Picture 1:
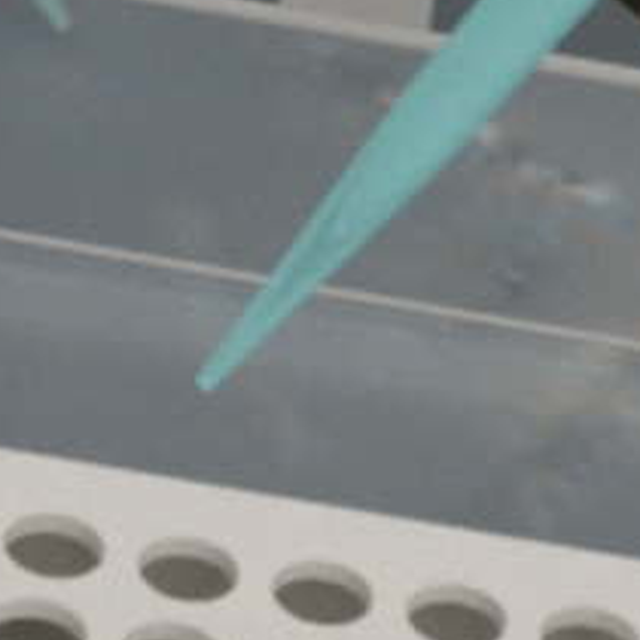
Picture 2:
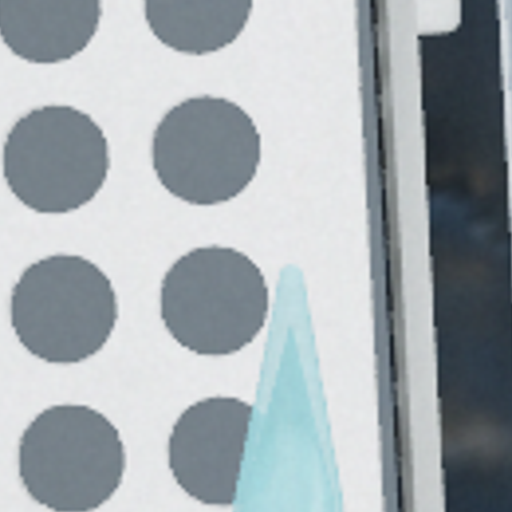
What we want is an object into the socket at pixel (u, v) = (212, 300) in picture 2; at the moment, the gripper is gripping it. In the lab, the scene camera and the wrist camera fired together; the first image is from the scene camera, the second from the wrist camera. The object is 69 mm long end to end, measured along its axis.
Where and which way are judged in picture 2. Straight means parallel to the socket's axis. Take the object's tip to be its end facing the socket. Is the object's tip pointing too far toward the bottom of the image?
No

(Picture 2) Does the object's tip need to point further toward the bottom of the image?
Yes

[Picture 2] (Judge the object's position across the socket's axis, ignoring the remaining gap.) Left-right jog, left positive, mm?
5.9 mm

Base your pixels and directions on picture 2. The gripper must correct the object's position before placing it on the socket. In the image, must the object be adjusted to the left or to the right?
To the left

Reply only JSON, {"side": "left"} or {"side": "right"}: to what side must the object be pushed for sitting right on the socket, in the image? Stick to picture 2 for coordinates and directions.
{"side": "left"}

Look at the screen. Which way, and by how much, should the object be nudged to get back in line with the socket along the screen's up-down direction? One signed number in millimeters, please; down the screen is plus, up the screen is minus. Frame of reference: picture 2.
+1.5 mm
